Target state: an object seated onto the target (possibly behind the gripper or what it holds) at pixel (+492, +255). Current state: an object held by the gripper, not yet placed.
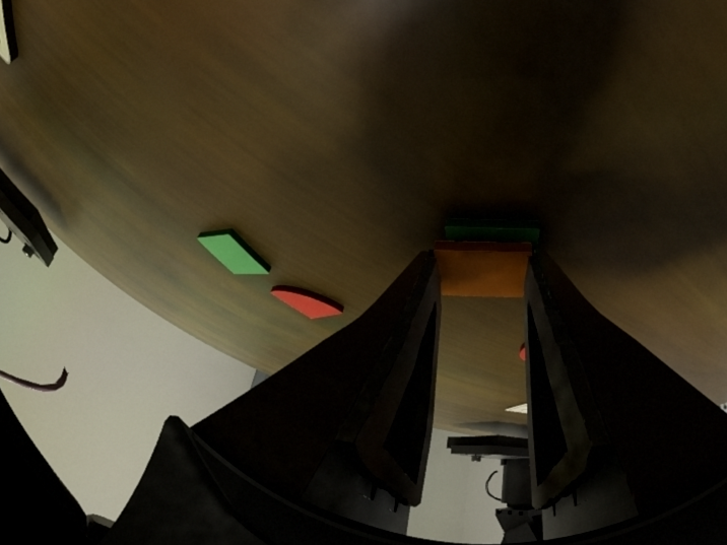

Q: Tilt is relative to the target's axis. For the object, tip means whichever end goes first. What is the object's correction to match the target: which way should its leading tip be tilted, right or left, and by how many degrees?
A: Right, 2 degrees
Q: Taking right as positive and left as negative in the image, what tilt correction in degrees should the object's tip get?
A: 2°
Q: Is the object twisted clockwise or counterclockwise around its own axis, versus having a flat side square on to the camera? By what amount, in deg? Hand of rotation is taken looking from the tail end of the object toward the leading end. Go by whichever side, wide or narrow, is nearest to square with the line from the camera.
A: Counterclockwise, 1°
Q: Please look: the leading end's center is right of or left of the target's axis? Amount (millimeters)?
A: Left, 2.4 mm
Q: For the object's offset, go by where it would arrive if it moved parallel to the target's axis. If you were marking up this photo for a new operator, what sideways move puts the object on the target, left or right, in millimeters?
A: Right, 2.4 mm
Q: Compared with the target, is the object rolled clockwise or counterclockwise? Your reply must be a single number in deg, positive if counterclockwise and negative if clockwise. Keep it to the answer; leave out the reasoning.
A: -1
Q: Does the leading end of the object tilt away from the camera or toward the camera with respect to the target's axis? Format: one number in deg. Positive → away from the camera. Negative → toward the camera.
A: -1
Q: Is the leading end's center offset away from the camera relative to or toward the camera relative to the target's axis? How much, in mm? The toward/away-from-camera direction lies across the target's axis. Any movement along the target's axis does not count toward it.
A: Away, 1.0 mm
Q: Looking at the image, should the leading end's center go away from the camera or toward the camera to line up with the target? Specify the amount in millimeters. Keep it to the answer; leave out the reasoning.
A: Toward, 1.0 mm
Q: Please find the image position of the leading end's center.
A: (482, 266)
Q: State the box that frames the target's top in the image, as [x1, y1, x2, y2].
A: [444, 226, 540, 279]
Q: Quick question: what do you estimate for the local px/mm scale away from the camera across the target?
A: 2.0
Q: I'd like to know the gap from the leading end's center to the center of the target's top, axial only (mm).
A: 3.2 mm
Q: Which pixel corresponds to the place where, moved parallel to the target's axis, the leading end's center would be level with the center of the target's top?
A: (483, 257)
